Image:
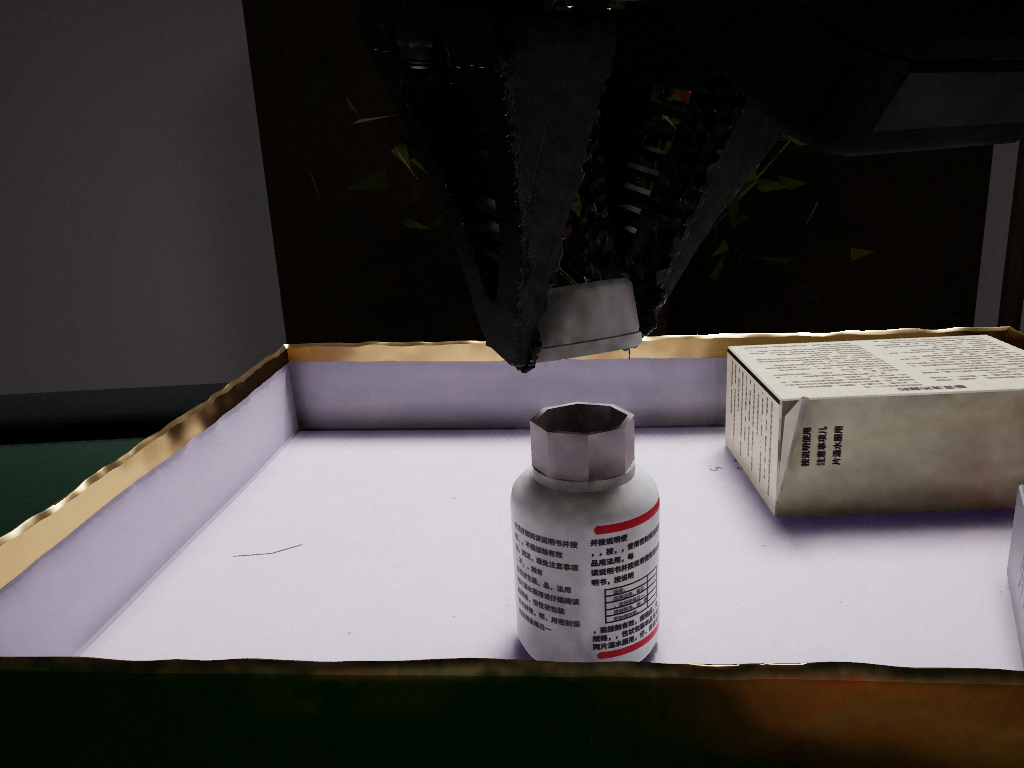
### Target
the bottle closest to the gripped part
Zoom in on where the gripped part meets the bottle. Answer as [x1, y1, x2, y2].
[450, 280, 680, 510]
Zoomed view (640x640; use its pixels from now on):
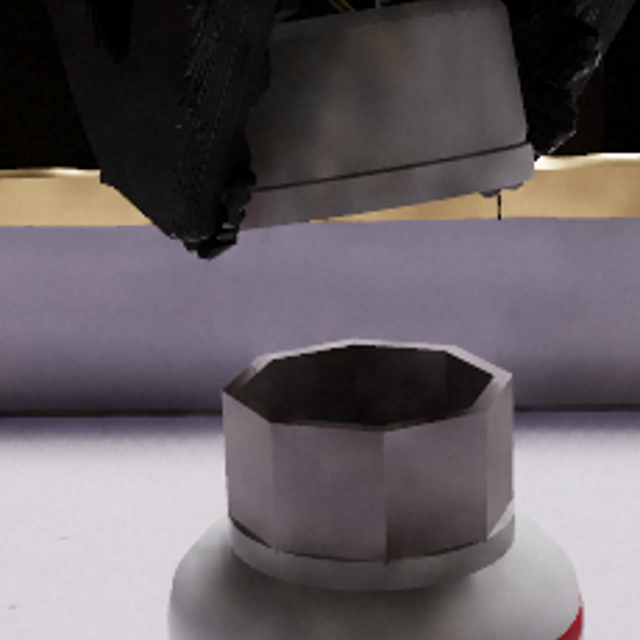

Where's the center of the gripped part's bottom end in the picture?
(355, 205)

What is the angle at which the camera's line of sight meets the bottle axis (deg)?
71.0°

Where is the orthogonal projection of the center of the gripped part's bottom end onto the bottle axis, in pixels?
(362, 205)

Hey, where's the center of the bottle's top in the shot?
(367, 382)

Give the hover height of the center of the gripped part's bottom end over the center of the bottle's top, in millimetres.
15.5 mm

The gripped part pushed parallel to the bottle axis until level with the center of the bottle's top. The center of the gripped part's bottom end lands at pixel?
(360, 382)

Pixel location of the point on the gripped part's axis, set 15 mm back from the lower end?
(327, 25)

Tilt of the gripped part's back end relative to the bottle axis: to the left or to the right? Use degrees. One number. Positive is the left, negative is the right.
7.2

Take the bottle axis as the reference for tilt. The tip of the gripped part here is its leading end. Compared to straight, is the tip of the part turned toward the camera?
Yes

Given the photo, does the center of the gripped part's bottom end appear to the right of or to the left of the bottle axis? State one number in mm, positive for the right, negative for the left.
-0.6
